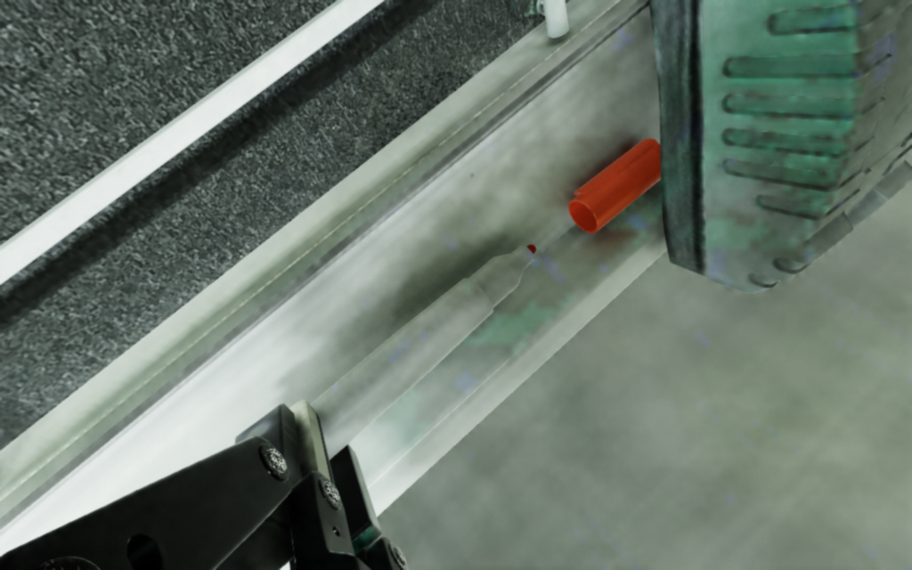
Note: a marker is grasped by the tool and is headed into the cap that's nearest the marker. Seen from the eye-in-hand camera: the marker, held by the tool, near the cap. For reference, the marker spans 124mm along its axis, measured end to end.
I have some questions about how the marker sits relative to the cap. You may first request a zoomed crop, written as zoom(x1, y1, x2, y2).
zoom(420, 130, 600, 310)
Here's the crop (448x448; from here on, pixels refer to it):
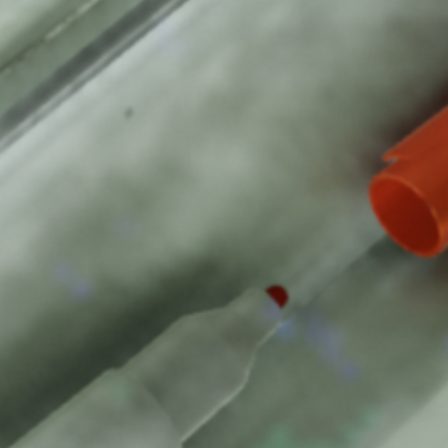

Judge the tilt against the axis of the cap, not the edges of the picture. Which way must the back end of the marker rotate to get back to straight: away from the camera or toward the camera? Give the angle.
Away from the camera, 6°

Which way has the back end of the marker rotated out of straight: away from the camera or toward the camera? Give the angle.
Toward the camera, 6°

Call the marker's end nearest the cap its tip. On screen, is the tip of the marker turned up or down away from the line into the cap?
up

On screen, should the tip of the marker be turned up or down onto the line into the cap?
down

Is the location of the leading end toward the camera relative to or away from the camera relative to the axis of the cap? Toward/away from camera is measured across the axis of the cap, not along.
Toward

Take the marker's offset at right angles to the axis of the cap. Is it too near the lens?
Yes
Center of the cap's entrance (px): (405, 215)
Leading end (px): (283, 290)
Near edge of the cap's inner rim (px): (424, 201)
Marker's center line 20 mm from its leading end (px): (191, 369)
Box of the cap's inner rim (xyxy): [372, 178, 439, 252]
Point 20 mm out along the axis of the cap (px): (313, 288)
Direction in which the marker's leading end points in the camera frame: [0.73, -0.61, 0.31]
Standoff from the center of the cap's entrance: 25 mm
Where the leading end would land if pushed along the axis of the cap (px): (400, 199)
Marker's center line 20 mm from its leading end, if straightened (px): (184, 367)
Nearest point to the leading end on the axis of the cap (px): (289, 306)
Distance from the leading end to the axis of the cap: 3 mm
